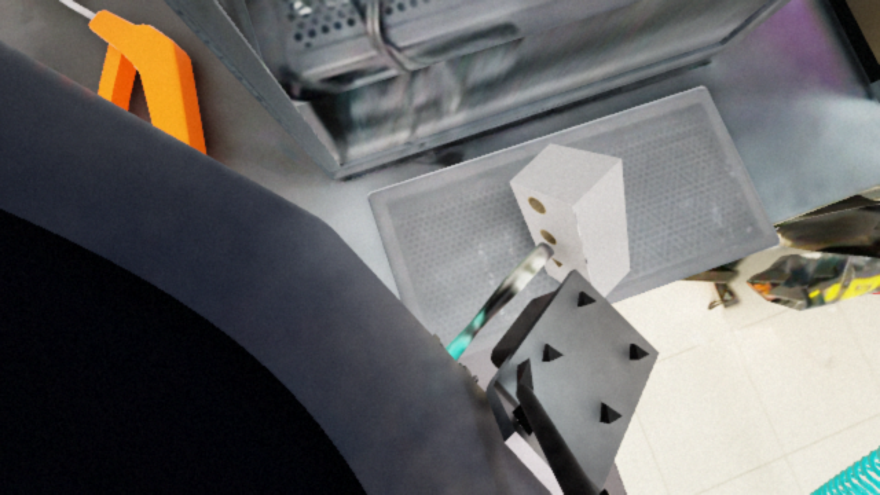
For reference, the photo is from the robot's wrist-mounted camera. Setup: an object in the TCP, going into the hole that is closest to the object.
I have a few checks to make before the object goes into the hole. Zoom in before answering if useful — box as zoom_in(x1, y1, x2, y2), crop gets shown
zoom_in(470, 190, 610, 330)
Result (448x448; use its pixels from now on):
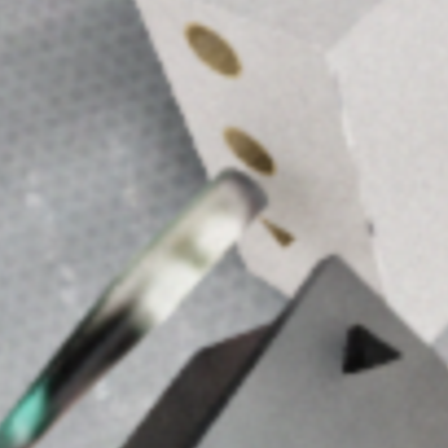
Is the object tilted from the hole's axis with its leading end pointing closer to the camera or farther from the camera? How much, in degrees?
farther, 8°
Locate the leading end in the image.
[244, 188]
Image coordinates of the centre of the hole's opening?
[248, 151]
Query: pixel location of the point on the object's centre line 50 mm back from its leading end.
[66, 368]
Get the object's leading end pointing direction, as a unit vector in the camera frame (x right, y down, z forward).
[0.72, -0.64, 0.24]
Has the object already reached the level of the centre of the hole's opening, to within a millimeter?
no
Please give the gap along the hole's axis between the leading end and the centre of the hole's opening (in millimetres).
7.5 mm
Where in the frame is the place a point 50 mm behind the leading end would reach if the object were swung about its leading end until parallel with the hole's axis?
[60, 371]
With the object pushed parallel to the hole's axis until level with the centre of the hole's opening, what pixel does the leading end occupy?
[270, 162]
